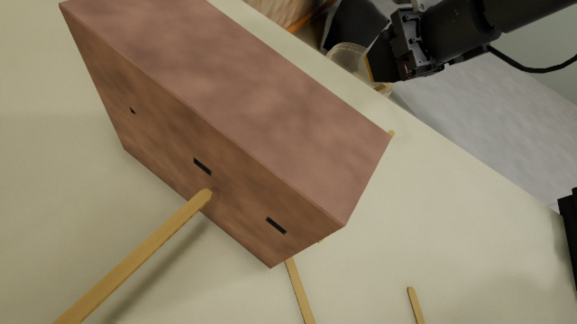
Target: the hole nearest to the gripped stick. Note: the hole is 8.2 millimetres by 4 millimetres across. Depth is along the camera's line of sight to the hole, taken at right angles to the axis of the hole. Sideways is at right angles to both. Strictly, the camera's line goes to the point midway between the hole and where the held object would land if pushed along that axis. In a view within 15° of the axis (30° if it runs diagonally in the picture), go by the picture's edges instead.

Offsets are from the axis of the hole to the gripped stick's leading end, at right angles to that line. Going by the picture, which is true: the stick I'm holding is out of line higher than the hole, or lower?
lower
